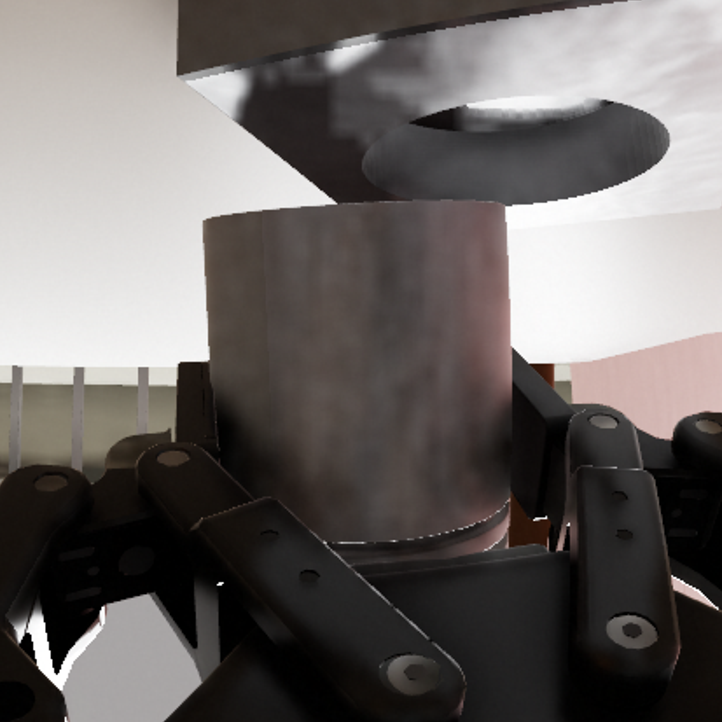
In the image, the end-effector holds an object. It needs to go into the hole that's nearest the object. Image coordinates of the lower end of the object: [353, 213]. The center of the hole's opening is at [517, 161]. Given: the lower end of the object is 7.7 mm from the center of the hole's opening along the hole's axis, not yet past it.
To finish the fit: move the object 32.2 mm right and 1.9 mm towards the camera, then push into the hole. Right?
Not yet. Swing the object's rear end 13° towards the camera, pivoting on its leading end. Then make that move, and guide it straight in.
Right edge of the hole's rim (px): [665, 154]
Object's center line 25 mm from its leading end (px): [359, 342]
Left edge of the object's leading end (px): [208, 222]
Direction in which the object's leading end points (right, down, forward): [-0.05, -1.00, -0.03]
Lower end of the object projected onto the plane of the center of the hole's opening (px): [352, 175]
